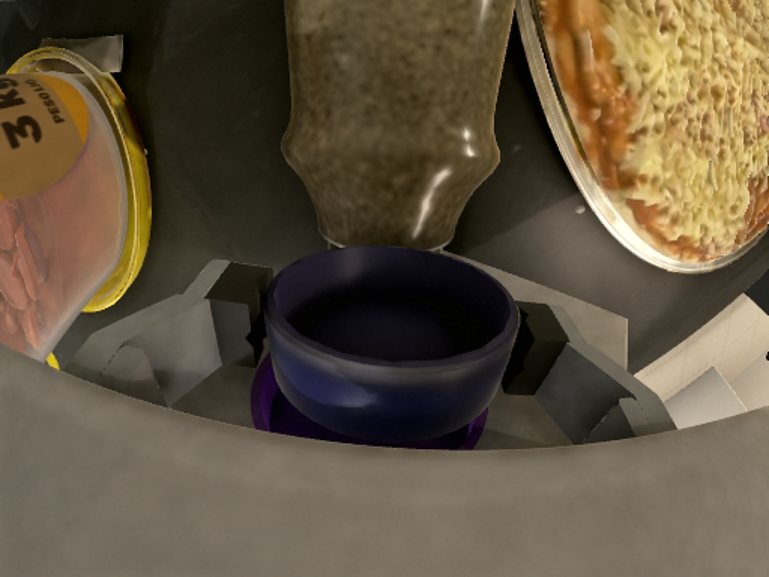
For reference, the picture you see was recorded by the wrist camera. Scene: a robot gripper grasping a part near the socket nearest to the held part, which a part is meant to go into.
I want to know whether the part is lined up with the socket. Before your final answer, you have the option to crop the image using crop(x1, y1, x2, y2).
crop(200, 160, 590, 550)
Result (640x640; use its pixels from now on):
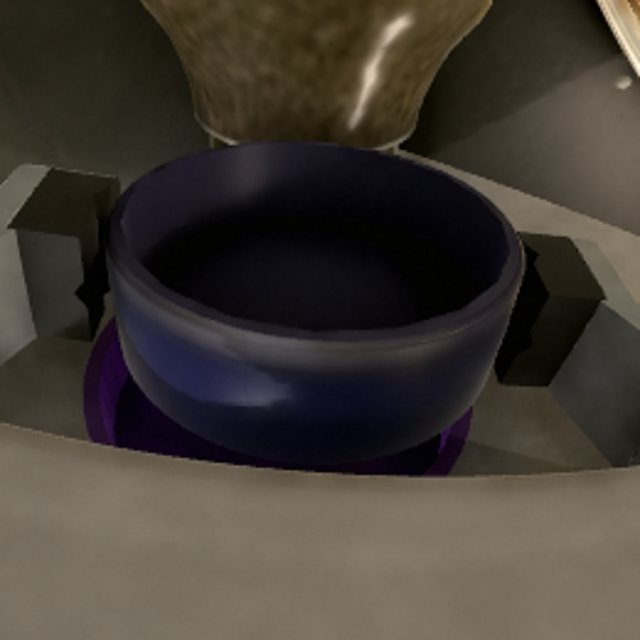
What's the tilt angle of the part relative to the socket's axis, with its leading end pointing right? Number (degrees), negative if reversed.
-1
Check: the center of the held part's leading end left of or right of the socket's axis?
right
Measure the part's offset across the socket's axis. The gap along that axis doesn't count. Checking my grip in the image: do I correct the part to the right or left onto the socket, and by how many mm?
Left, 4.5 mm
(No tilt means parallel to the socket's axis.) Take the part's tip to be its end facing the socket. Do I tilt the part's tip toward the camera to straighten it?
No.
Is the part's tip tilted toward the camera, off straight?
Yes.
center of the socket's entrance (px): x=278, y=368
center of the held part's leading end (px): x=307, y=325
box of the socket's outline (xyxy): [100, 258, 456, 532]
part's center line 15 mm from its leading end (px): x=315, y=241
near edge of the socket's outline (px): x=268, y=533
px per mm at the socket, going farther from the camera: 4.4
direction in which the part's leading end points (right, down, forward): [-0.06, 0.89, 0.45]
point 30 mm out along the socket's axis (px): x=280, y=220
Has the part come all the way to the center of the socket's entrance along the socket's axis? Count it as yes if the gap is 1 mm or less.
no
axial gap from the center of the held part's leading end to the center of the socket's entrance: 11.2 mm
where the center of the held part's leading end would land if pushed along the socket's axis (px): x=304, y=372
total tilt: 7°
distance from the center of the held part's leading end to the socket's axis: 4.5 mm
